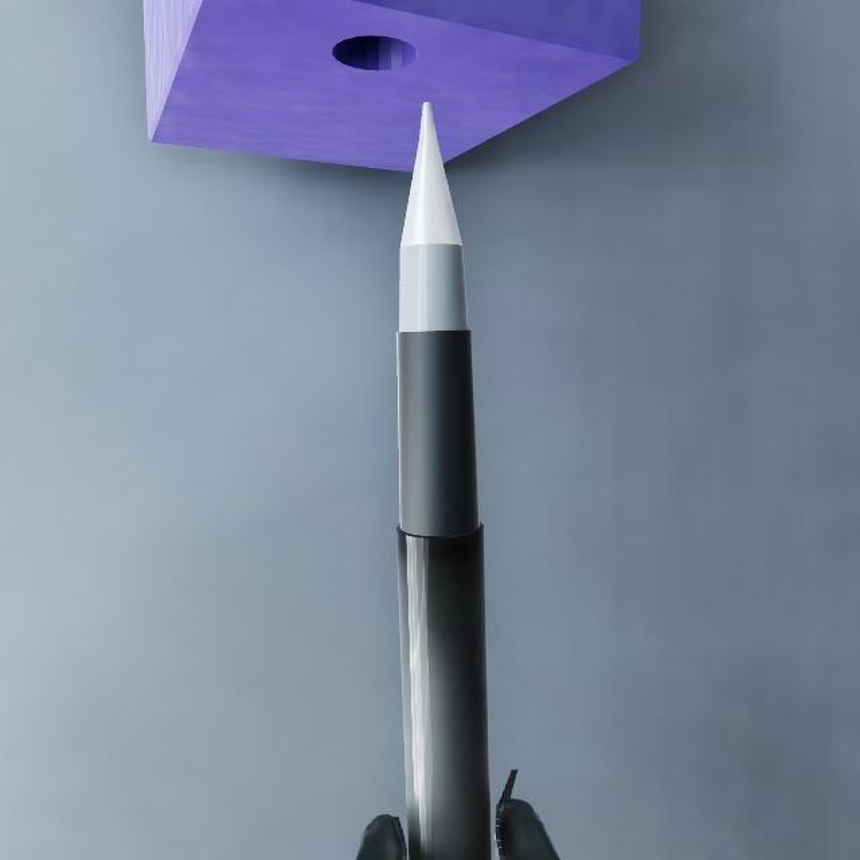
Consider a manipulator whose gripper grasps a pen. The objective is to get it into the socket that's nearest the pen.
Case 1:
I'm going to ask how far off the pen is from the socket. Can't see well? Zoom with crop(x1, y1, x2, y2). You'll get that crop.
crop(210, 0, 680, 470)
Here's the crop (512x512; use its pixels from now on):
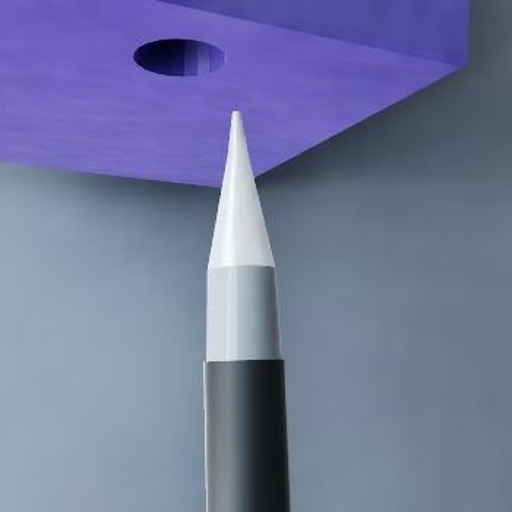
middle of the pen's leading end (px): (236, 112)
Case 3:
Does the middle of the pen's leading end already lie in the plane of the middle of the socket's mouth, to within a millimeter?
no
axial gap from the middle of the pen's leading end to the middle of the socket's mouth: 5.0 mm
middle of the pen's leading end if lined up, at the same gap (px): (180, 112)
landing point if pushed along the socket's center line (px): (236, 59)
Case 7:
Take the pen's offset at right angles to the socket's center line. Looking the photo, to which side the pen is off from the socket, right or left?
Right
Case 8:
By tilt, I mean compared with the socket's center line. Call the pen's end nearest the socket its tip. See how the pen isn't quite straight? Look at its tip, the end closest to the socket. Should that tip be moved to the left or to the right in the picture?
Right
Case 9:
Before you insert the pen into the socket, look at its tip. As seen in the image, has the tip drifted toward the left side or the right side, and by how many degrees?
The left side, 1.7 degrees
